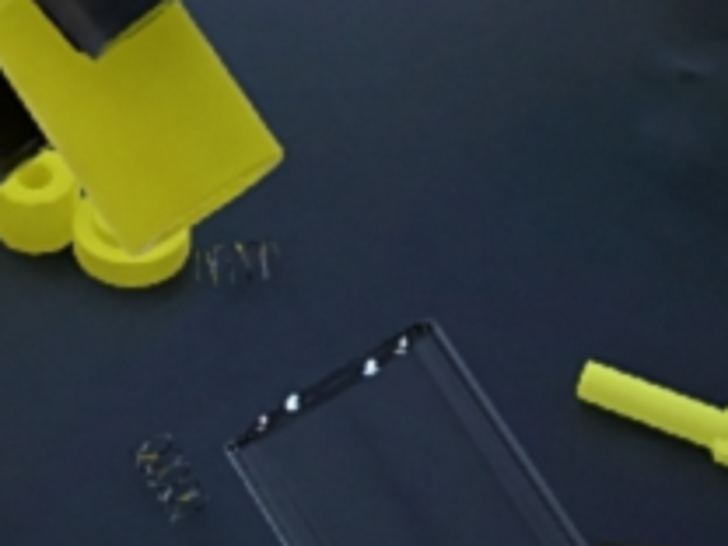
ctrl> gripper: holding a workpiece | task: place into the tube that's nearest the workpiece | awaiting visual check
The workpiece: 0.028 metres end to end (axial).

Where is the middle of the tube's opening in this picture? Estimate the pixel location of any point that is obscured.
(327, 381)
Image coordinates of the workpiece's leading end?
(208, 208)
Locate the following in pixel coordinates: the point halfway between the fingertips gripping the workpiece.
(139, 38)
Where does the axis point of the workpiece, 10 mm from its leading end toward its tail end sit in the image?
(142, 112)
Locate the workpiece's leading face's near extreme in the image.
(204, 202)
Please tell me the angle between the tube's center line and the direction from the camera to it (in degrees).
87
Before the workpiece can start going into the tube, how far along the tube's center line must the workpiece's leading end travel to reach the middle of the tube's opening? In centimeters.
1.67 cm
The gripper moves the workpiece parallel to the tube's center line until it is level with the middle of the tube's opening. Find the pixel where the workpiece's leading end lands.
(318, 379)
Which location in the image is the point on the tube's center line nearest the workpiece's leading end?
(207, 196)
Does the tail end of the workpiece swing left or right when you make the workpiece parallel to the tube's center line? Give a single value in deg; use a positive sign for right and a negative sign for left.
+1
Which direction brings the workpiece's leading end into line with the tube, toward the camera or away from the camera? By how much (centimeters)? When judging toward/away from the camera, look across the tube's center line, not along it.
Can't tell exactly from this view: somewhere between 2.00 cm toward and 0.40 cm away. I'd look again from closer, or from another side.
